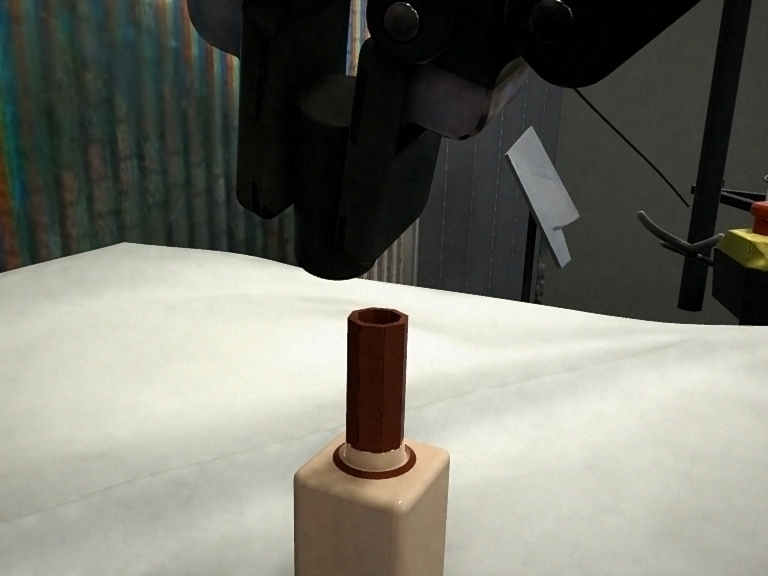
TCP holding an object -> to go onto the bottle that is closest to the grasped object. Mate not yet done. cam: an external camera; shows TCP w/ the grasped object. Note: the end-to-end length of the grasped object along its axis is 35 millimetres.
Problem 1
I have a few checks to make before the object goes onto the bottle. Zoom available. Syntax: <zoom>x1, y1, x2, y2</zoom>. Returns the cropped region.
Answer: <zoom>90, 40, 500, 450</zoom>
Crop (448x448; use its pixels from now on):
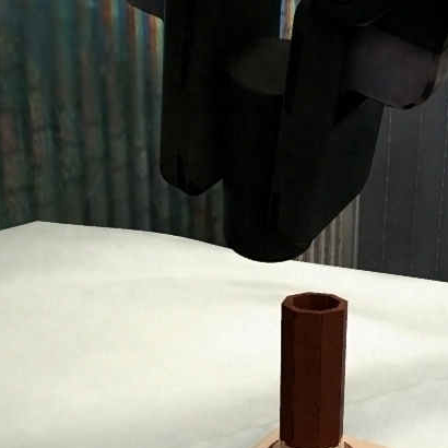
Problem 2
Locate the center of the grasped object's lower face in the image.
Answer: [268, 231]
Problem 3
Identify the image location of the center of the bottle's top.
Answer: [314, 302]
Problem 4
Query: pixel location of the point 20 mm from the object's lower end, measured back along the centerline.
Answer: [274, 143]
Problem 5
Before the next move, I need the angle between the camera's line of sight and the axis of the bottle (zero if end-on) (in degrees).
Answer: 71
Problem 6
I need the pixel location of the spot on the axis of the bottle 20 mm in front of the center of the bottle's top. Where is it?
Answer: [317, 197]
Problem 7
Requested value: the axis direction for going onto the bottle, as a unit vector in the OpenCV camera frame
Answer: [-0.03, 0.96, 0.28]
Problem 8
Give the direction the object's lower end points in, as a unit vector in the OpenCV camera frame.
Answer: [-0.10, 0.70, 0.71]
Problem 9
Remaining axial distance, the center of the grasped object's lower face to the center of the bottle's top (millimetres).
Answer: 13.4 mm
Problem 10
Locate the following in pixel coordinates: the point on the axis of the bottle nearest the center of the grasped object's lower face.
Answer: [316, 233]
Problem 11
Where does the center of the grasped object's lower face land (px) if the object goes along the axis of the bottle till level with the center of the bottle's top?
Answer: [267, 300]
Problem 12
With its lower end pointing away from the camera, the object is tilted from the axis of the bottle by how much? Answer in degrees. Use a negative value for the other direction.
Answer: 29
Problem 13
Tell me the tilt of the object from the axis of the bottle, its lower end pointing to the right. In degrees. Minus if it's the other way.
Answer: -3
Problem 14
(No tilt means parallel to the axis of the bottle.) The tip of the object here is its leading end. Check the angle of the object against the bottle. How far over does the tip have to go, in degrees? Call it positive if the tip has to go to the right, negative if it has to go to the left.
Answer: +3°
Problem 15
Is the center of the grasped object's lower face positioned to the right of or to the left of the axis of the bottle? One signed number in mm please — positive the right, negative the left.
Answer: -8.9
